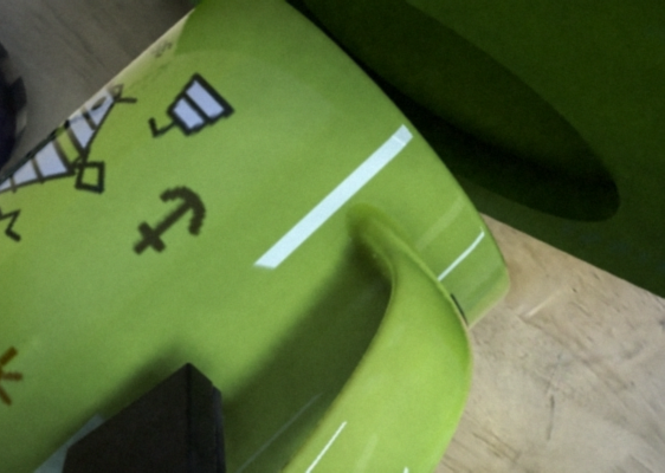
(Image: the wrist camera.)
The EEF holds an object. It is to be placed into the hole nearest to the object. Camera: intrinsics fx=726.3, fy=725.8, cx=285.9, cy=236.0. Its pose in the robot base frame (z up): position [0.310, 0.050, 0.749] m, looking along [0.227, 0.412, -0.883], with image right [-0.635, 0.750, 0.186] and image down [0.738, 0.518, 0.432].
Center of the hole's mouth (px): [417, 99]
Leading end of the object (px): [363, 142]
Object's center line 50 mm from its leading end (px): [181, 304]
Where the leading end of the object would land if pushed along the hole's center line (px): [397, 92]
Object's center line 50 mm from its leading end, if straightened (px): [225, 341]

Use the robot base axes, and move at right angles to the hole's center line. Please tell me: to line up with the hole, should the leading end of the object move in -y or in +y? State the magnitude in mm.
+y, 1.8 mm

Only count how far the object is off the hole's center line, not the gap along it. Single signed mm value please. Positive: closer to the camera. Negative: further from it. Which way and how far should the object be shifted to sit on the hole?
4.3

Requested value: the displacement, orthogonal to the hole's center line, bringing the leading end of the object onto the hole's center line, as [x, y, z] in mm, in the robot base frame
[-1.4, 1.8, 5.5]

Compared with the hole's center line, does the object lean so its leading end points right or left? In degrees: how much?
Right, 13°

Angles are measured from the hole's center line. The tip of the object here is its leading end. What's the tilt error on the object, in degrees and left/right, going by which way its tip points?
13° right

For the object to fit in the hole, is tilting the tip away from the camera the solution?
No

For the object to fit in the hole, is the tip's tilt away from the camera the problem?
Yes

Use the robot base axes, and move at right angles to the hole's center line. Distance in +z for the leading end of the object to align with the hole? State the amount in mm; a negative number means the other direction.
5.5

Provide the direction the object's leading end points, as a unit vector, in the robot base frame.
[-0.96, 0.22, -0.17]

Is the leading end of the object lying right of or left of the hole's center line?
Left

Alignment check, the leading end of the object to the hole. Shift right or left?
Right
